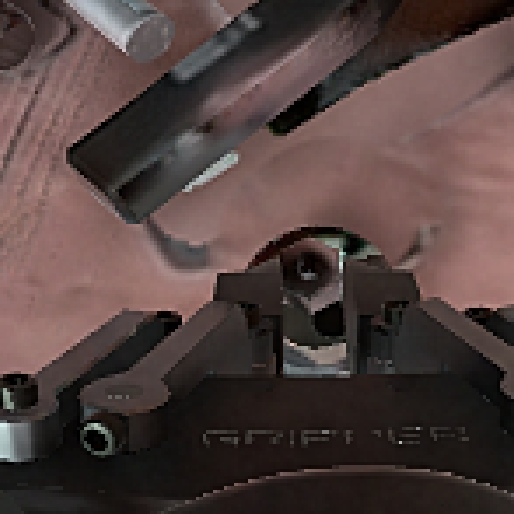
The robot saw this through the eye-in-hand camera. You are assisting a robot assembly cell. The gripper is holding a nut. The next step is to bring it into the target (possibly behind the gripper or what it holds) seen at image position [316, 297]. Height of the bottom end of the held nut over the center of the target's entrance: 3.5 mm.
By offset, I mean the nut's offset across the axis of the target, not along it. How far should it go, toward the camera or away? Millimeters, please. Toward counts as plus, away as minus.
+2 mm
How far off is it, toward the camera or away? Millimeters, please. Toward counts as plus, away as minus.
-2 mm
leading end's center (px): (308, 285)
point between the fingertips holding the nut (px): (308, 263)
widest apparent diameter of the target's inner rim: 109 px
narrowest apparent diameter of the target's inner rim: 100 px
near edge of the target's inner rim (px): (331, 346)
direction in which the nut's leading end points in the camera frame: [0.00, 0.66, 0.75]
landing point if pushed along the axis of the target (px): (310, 290)
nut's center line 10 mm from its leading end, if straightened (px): (304, 269)
